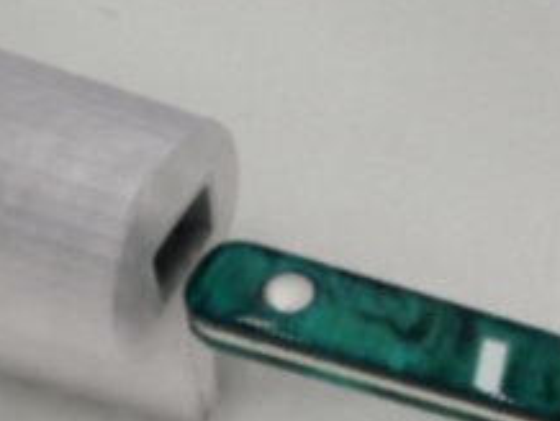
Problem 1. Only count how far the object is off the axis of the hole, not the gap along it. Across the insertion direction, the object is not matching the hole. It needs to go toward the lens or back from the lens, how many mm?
Toward the lens, 1.7 mm.

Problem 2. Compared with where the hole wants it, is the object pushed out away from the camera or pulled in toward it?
Pushed out

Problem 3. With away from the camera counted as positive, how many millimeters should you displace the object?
-1.7 mm

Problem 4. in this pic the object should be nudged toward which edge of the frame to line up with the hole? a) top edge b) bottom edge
a

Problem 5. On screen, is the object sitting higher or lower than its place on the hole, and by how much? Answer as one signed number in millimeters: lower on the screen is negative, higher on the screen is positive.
-4.4 mm

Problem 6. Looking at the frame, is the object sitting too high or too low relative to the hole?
Too low

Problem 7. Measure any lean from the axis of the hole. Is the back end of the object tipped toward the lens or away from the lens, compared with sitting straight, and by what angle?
Toward the lens, 2°

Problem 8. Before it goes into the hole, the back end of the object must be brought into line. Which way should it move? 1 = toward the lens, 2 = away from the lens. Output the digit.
2

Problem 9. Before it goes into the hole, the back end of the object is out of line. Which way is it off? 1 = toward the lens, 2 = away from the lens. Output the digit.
1
